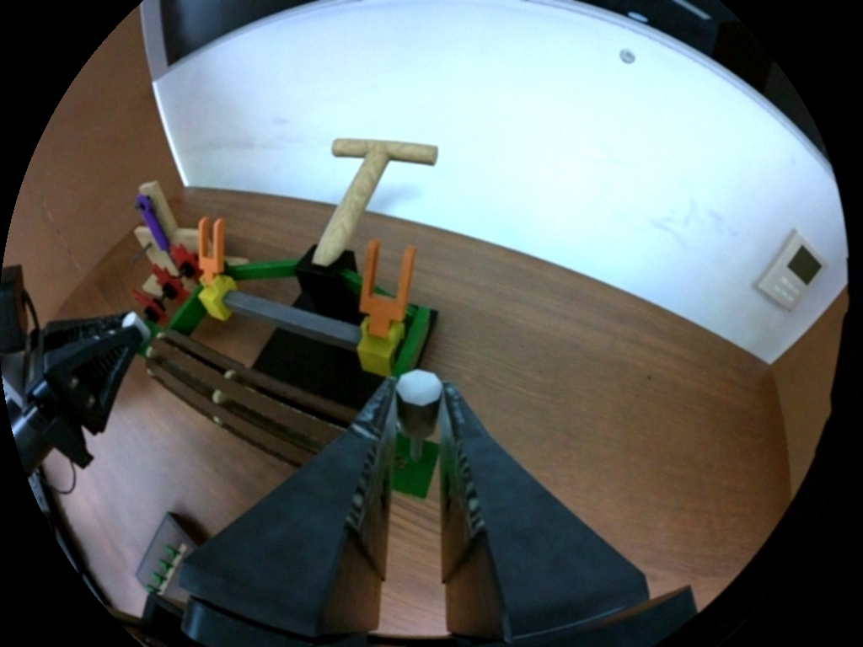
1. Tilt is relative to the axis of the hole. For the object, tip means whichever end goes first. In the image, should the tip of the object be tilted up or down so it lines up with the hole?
up

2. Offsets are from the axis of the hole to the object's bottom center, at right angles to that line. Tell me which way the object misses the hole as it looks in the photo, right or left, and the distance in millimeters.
Right, 7 millimeters

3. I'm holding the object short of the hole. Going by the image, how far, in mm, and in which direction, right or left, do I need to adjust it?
7 mm, left

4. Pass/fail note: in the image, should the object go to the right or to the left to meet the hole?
To the left
